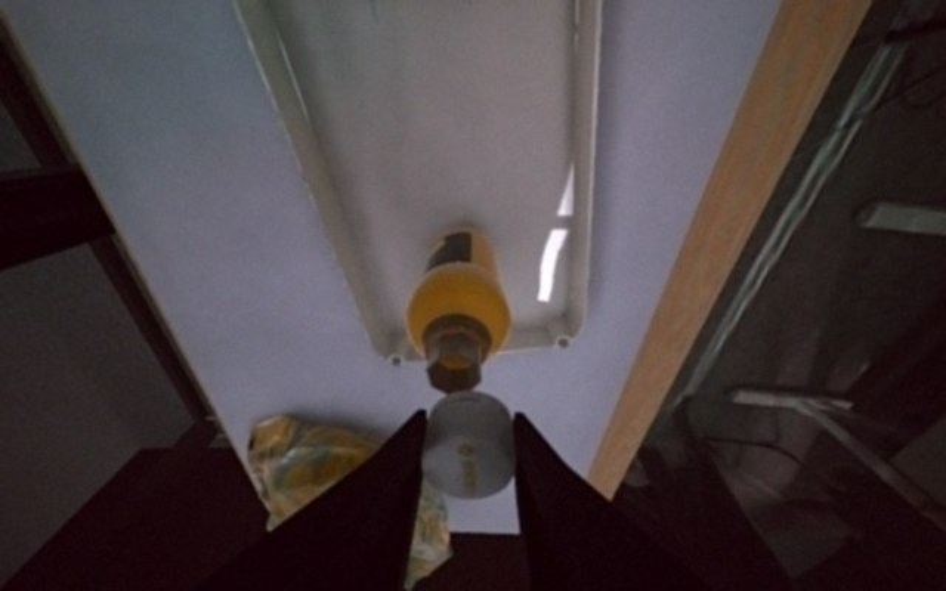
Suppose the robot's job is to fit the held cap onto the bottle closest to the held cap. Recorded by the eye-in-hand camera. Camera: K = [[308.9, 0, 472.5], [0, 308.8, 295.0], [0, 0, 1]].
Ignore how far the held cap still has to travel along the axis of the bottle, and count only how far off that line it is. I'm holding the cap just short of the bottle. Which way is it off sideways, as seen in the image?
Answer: Right.
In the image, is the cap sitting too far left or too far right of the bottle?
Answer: Right
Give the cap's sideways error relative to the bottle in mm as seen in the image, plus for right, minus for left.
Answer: +7.3 mm
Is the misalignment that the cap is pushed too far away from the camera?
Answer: No
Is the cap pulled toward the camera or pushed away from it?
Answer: pulled
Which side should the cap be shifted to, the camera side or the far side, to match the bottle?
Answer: The far side, 3.9 mm.
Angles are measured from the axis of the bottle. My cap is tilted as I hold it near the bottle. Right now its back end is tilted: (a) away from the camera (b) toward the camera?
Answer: b
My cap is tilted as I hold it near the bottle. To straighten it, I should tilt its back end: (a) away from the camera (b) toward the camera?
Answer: a
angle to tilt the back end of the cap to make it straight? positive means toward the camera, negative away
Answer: -5.5°
